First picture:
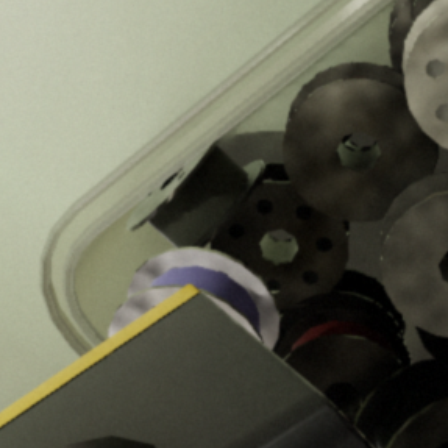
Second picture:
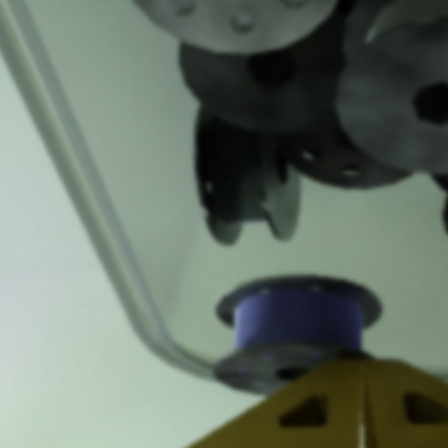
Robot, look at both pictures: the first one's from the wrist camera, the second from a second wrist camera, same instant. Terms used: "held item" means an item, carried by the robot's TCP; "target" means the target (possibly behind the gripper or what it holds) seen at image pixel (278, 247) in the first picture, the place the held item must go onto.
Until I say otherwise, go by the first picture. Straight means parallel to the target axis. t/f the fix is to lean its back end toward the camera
true

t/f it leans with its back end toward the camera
false

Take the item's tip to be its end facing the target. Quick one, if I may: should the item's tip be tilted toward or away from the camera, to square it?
Away

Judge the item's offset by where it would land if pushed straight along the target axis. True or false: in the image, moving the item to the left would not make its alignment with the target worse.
False

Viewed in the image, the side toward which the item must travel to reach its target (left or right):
Right

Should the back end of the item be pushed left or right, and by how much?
Right, 5°
